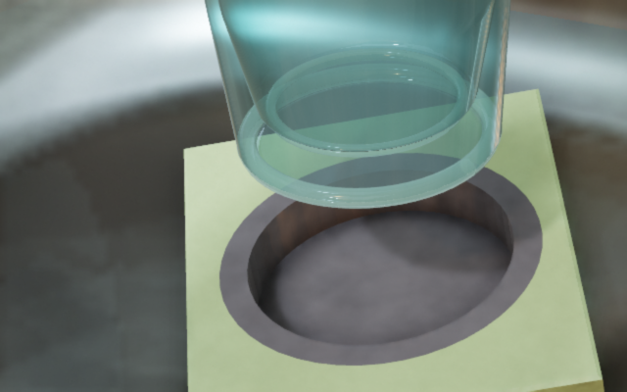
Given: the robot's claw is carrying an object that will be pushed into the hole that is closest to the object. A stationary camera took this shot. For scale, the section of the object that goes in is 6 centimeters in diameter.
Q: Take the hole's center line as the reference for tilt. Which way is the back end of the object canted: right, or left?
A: It's canted right.
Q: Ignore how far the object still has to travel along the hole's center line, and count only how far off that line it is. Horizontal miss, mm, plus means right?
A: 3 mm
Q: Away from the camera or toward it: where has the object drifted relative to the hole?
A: Toward it
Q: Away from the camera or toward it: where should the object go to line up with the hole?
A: Away from it
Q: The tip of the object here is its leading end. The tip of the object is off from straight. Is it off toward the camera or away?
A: toward
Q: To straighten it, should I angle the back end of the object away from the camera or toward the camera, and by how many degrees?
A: Toward the camera, 5.7 degrees
